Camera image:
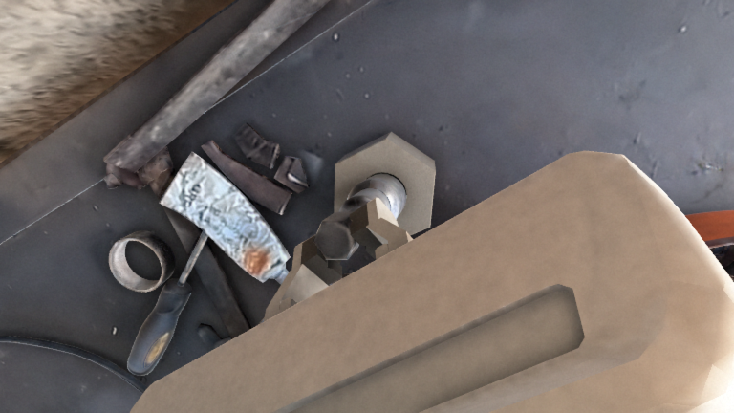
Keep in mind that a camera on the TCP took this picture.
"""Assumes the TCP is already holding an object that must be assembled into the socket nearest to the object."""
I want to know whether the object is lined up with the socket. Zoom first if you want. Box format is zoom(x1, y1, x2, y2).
zoom(260, 130, 440, 310)
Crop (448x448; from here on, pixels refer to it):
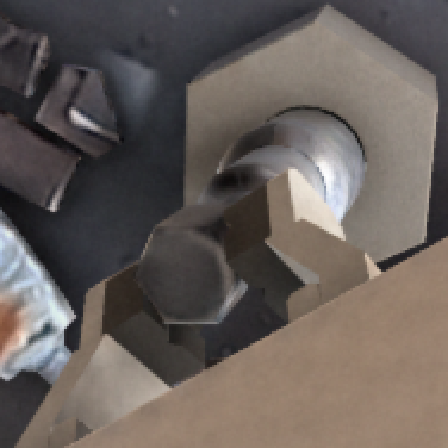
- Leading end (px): [306, 167]
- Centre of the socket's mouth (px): [306, 164]
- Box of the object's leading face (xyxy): [249, 108, 365, 225]
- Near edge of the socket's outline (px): [327, 109]
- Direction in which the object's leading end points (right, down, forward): [0.22, -0.19, 0.96]
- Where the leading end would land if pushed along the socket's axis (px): [307, 164]
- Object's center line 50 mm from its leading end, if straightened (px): [284, 224]

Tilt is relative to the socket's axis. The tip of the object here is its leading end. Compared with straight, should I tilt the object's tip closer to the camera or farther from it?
Closer to the camera.

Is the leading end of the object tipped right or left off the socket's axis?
Right
